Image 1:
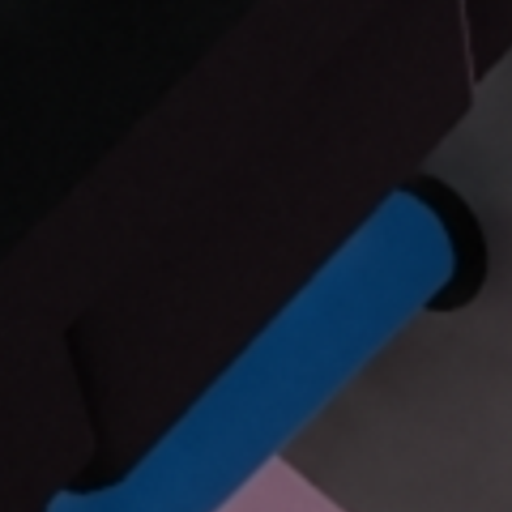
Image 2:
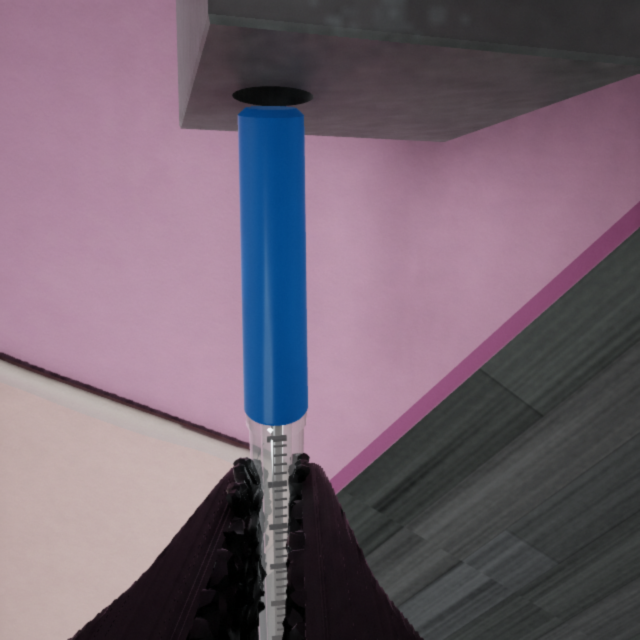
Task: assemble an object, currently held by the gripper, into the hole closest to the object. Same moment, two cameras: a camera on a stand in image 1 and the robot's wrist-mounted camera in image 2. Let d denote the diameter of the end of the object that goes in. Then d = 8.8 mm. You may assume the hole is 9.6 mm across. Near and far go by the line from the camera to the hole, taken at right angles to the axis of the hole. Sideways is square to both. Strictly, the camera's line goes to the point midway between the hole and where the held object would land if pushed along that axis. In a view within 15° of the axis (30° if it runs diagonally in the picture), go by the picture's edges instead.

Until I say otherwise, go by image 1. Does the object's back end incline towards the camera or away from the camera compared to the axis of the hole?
Away
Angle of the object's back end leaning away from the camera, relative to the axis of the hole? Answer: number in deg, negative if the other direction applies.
13
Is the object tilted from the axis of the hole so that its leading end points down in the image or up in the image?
Up
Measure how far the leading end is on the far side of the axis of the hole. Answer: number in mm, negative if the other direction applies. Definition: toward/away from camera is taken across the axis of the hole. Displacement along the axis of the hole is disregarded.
-1.1
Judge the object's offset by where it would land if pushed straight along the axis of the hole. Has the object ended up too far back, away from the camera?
No
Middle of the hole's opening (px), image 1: (426, 242)
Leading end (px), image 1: (413, 228)
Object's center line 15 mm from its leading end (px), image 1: (267, 367)
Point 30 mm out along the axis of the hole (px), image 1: (134, 420)
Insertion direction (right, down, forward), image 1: [0.54, -0.40, 0.74]
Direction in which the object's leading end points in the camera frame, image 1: [0.58, -0.61, 0.54]
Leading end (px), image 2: (271, 107)
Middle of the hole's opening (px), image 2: (273, 96)
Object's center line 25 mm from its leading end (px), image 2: (274, 306)
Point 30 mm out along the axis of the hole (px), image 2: (275, 345)
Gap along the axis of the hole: 1.6 mm
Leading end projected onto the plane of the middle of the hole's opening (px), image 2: (270, 93)
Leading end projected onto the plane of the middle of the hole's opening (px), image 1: (427, 219)
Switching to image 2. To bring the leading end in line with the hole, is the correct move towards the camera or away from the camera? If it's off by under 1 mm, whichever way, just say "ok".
Away
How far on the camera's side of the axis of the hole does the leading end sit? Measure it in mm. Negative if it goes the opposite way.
1.6
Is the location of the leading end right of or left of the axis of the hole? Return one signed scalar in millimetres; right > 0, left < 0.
-0.3
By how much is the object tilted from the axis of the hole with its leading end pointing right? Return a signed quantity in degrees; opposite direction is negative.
0
